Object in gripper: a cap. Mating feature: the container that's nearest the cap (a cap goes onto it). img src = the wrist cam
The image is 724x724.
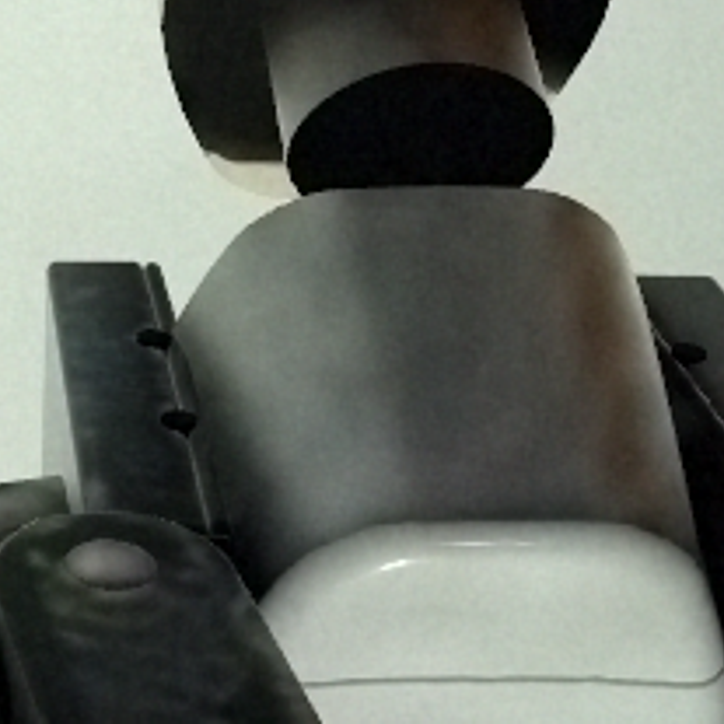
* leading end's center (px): (392,433)
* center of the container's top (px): (420,149)
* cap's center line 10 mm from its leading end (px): (419,575)
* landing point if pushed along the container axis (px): (337,165)

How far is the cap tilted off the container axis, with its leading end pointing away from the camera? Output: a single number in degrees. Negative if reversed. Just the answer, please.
5

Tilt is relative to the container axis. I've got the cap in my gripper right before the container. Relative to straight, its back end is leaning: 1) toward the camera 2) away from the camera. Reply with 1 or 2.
1
